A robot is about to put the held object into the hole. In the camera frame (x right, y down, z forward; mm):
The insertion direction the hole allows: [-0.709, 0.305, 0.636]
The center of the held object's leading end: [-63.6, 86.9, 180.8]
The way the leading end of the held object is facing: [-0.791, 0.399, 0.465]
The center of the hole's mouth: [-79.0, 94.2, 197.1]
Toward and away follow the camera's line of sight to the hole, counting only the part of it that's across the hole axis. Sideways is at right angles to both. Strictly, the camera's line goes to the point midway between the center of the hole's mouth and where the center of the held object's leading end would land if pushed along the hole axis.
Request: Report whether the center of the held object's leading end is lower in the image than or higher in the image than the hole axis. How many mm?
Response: lower, 0.4 mm

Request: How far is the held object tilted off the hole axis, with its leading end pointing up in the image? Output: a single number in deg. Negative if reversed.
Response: -9

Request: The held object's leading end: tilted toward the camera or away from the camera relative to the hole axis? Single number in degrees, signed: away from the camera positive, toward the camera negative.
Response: -8

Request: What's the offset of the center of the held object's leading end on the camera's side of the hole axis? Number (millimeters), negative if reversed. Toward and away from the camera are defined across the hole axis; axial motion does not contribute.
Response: 1.8
